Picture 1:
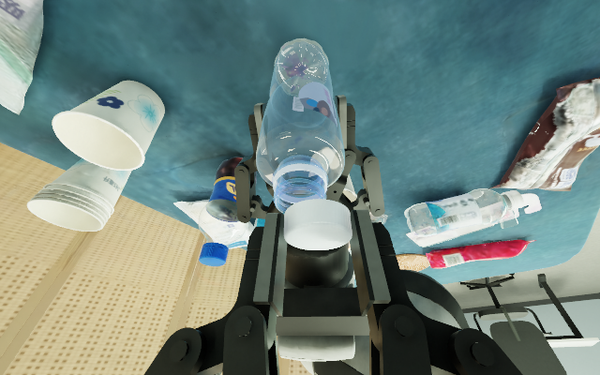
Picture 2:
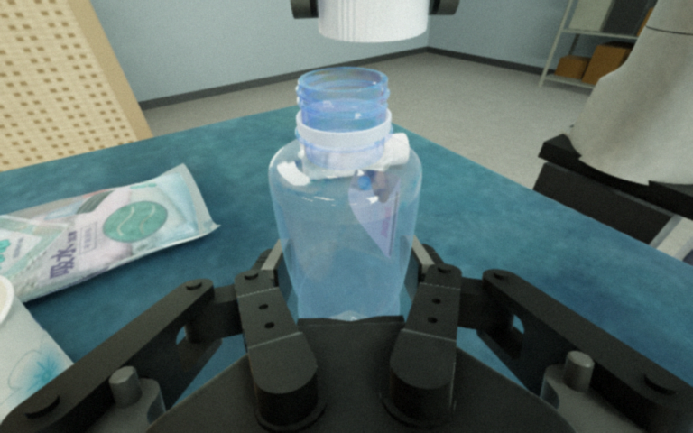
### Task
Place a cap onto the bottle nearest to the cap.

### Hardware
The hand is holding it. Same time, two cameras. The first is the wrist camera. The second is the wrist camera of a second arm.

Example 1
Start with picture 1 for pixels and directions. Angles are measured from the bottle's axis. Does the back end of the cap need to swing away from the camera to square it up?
No
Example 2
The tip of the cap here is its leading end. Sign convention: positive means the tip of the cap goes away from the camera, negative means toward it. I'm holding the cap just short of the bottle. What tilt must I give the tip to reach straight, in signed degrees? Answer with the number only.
5
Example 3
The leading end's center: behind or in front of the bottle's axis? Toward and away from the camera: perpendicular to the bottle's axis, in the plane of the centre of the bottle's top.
in front
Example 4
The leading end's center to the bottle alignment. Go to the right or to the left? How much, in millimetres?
left, 8.7 mm
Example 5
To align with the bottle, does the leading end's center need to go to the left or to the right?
left
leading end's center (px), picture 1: (316, 216)
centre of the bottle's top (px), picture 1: (299, 204)
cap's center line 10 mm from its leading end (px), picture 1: (317, 235)
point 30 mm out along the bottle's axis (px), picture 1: (299, 257)
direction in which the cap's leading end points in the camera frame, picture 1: [0.01, -0.82, 0.58]
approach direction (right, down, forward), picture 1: [0.01, -0.77, 0.64]
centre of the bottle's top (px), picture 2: (342, 77)
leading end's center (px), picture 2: (371, 28)
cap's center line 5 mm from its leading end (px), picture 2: (372, 8)
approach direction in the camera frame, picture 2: [0.02, 0.78, 0.63]
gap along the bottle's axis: 11.9 mm
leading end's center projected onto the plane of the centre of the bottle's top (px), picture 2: (370, 71)
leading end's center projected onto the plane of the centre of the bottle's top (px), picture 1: (316, 196)
